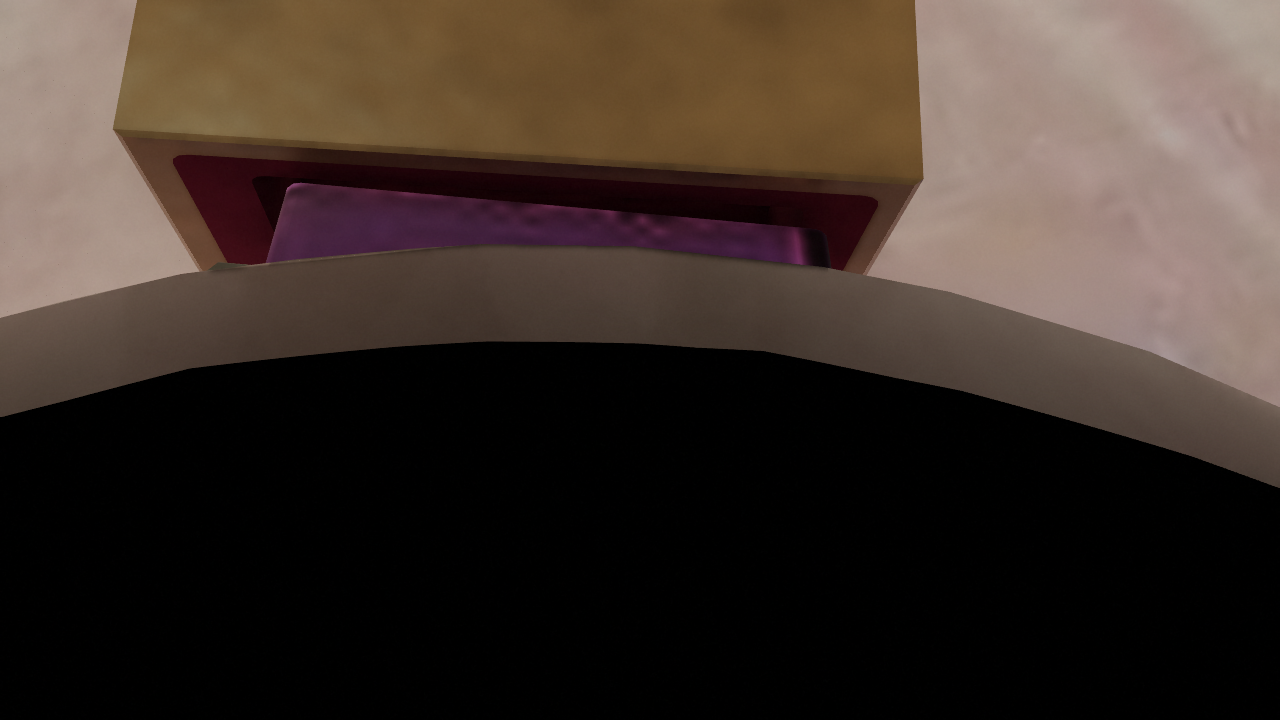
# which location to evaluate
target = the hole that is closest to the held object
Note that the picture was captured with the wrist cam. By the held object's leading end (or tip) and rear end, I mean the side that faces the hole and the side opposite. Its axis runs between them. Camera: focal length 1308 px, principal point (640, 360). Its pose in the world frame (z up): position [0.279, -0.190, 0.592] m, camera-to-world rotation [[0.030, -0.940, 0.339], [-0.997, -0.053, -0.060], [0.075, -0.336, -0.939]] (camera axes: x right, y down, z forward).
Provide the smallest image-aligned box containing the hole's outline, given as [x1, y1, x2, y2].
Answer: [248, 175, 806, 312]
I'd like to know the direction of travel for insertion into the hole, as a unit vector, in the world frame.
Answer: [1.00, 0.00, 0.00]
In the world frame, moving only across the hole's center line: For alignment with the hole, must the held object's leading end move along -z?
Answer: Yes
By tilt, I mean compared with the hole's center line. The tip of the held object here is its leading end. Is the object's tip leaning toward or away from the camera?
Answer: It's leaning away from the camera.
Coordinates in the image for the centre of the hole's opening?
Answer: (531, 250)
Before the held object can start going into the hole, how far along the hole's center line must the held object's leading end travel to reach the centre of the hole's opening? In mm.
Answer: 8 mm
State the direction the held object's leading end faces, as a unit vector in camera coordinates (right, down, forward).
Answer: [0.00, -0.73, 0.68]
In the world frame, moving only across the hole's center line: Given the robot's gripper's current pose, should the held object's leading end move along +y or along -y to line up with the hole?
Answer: +y
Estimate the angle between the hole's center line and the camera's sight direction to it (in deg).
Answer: 65.6 degrees
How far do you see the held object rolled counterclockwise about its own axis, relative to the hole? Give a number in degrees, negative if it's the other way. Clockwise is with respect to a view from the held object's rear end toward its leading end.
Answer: -2.2
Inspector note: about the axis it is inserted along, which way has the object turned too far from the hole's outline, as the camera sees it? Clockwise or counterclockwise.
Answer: clockwise
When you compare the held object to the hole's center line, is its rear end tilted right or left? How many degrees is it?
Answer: Left, 0.5 degrees
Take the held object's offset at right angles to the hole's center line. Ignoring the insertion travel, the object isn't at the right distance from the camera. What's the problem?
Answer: It's too close to the camera.
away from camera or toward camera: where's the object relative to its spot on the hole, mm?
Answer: toward camera, 3 mm
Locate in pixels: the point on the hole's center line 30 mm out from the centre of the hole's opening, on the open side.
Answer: (517, 478)
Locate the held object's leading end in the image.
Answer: (553, 301)
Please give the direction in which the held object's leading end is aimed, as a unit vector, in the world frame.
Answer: [0.92, 0.00, -0.40]
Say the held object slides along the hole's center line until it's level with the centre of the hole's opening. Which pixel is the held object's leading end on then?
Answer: (556, 243)
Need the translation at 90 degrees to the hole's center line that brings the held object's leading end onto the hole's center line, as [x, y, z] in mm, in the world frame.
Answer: [0.0, 3.1, -2.6]
